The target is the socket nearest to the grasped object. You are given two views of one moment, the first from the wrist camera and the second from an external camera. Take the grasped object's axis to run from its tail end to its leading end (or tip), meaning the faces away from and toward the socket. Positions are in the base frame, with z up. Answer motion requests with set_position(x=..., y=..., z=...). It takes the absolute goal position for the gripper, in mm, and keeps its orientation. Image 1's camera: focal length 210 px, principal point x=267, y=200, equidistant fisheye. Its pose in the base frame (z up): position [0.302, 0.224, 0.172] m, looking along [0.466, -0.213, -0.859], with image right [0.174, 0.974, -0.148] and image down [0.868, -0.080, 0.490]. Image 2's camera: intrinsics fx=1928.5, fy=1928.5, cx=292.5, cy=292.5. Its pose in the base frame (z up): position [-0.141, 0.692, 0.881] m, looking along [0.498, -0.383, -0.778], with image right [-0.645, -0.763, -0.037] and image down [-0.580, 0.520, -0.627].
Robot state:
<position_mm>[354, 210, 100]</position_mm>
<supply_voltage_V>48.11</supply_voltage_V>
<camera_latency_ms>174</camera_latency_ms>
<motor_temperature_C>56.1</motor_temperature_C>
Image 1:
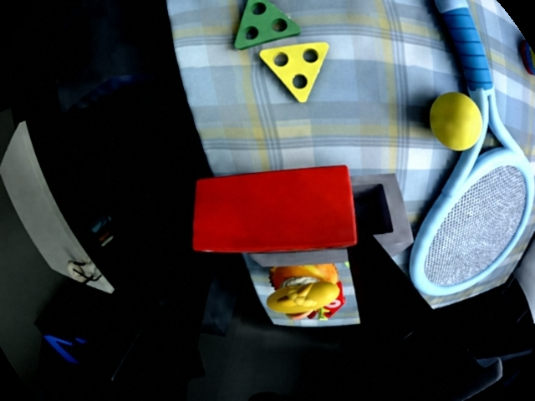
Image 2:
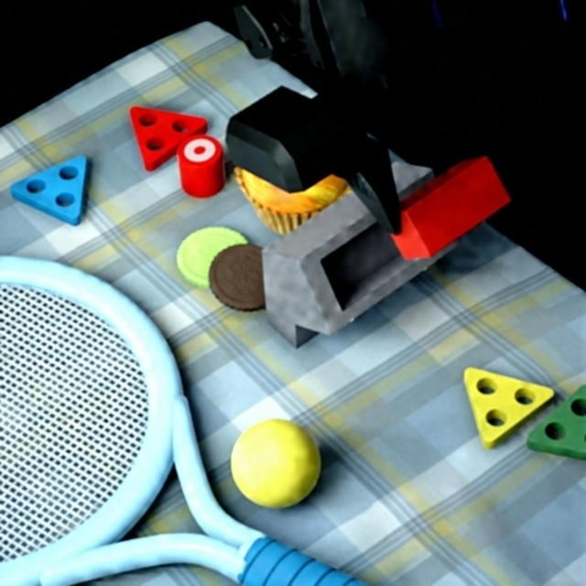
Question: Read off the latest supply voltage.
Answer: 48.11 V
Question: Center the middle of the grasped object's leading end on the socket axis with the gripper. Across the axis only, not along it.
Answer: set_position(x=346, y=241, z=88)
